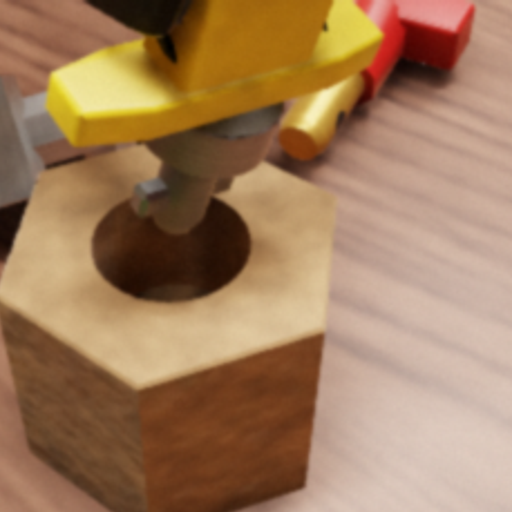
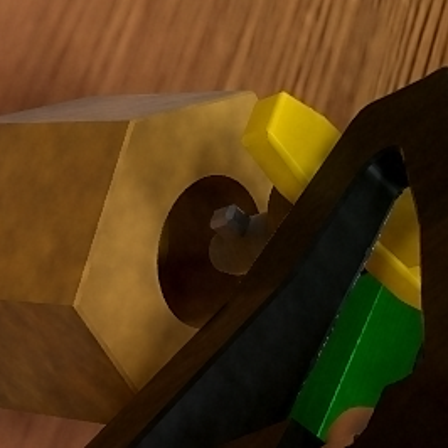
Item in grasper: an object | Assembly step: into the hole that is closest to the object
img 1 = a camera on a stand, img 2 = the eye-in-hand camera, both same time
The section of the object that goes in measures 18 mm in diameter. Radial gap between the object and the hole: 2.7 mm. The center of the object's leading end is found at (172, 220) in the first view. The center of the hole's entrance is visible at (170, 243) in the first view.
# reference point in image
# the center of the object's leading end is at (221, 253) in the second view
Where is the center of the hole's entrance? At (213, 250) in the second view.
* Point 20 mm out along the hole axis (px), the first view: (166, 136)
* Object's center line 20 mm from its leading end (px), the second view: (318, 223)
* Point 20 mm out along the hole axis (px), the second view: (311, 255)
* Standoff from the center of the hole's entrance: 3.2 mm
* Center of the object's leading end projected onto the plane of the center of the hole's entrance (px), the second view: (206, 252)
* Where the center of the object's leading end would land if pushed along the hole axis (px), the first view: (173, 235)

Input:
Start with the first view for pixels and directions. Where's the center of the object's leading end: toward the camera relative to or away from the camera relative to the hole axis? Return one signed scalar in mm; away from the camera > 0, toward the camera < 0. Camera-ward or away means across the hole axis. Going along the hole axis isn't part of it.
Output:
+1.5

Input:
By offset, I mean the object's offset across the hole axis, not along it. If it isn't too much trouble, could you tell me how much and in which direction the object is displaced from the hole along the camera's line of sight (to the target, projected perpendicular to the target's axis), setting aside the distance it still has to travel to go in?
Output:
1.5 mm away from the camera

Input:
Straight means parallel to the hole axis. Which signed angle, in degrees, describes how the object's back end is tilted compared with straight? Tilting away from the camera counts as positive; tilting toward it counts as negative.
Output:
-5°

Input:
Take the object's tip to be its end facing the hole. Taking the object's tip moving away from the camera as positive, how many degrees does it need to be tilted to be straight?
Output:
-5°

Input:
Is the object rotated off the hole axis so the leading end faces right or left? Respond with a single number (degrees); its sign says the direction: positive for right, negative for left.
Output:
-14

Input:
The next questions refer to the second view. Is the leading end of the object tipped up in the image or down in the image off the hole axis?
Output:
Down

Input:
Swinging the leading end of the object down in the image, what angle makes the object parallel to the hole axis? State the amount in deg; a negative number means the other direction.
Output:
-14
